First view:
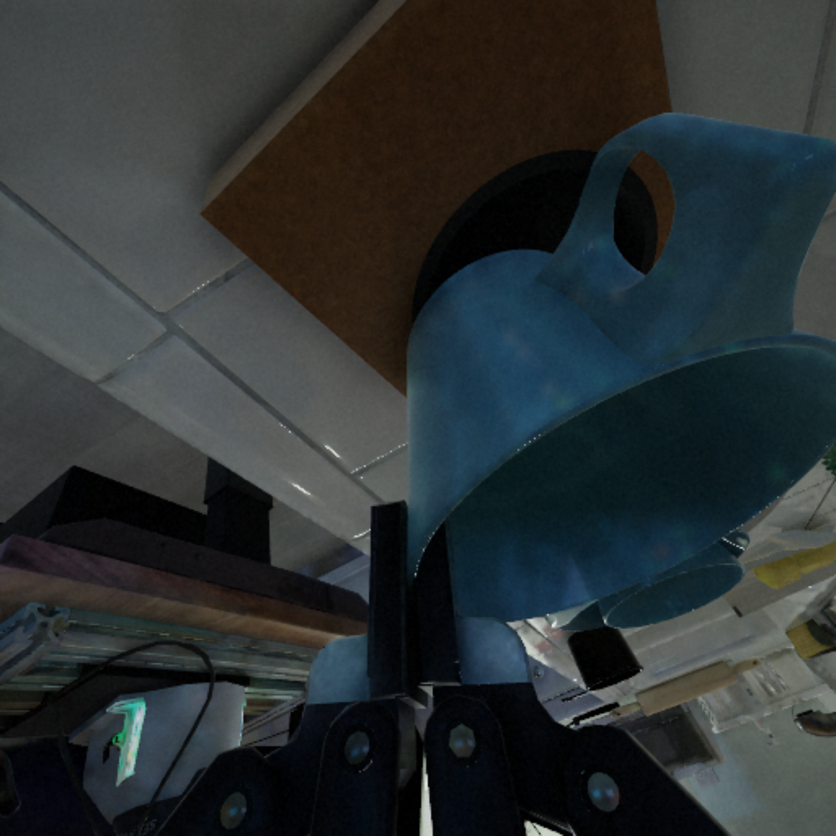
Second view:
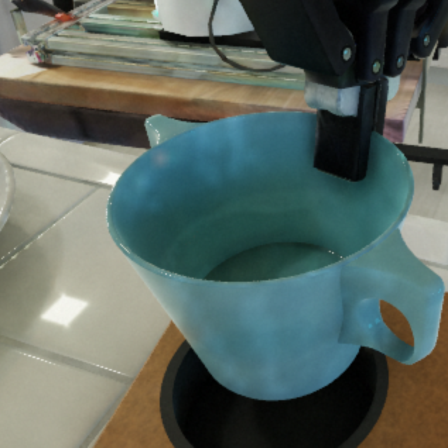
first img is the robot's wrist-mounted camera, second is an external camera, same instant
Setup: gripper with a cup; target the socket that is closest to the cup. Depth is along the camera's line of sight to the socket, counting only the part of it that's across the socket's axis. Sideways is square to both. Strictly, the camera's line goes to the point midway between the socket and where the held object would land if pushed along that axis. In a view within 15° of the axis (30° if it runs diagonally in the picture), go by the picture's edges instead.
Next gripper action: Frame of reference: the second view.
Shift the cup 4.2 mm left and 17.2 mm towards the camera. Then slide it straight in.
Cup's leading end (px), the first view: (494, 338)
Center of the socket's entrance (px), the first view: (535, 298)
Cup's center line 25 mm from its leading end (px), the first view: (527, 386)
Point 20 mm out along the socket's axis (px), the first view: (567, 332)
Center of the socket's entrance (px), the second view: (276, 374)
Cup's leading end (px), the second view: (283, 334)
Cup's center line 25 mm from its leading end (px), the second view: (277, 287)
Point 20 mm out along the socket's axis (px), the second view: (272, 337)
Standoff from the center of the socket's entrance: 1.2 mm
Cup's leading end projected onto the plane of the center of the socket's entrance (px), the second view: (284, 336)
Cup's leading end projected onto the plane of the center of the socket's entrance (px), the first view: (493, 336)
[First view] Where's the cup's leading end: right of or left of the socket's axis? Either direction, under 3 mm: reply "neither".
Left
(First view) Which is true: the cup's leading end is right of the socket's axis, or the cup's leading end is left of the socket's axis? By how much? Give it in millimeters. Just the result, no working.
17.7 mm left
